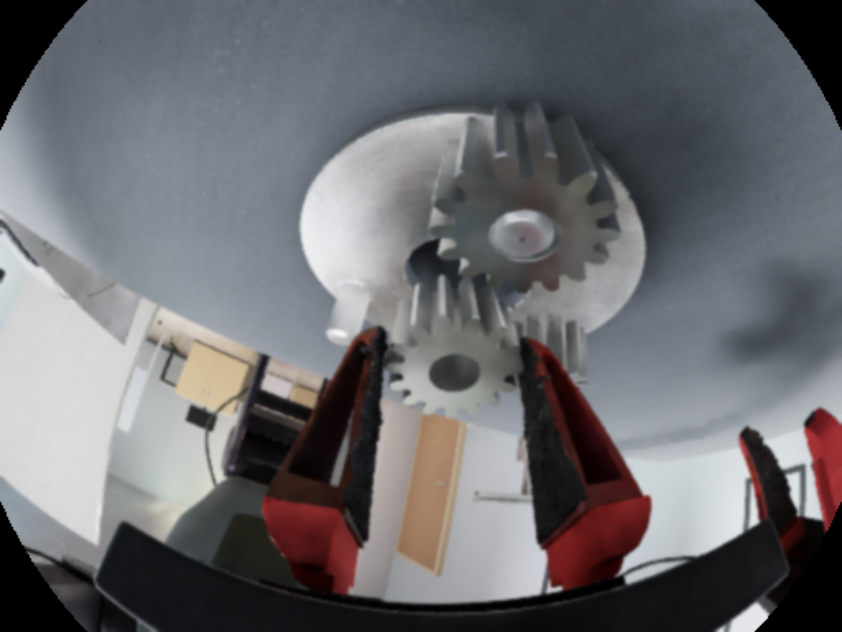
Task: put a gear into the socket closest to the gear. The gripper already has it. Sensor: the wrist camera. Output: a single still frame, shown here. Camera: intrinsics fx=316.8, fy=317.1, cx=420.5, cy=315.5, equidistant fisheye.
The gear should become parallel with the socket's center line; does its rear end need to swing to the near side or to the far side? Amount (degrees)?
28° to the far side
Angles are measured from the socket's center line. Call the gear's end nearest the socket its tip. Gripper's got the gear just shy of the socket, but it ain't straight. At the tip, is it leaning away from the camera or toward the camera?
Away
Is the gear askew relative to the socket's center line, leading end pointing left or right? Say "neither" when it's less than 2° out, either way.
left
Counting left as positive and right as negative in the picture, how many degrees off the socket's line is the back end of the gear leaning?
-7°
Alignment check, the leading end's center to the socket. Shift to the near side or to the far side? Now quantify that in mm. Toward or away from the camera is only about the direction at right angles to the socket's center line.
0.8 mm to the near side
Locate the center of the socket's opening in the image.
[467, 281]
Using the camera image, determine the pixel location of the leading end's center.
[451, 327]
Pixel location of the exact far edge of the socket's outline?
[462, 314]
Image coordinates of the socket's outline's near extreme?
[474, 236]
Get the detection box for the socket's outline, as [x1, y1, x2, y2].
[405, 236, 532, 314]
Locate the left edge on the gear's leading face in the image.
[393, 323]
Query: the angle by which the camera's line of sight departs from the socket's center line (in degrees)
54
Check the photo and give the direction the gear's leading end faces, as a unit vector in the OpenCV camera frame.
[0.04, -0.54, 0.84]
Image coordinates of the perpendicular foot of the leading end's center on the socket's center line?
[462, 327]
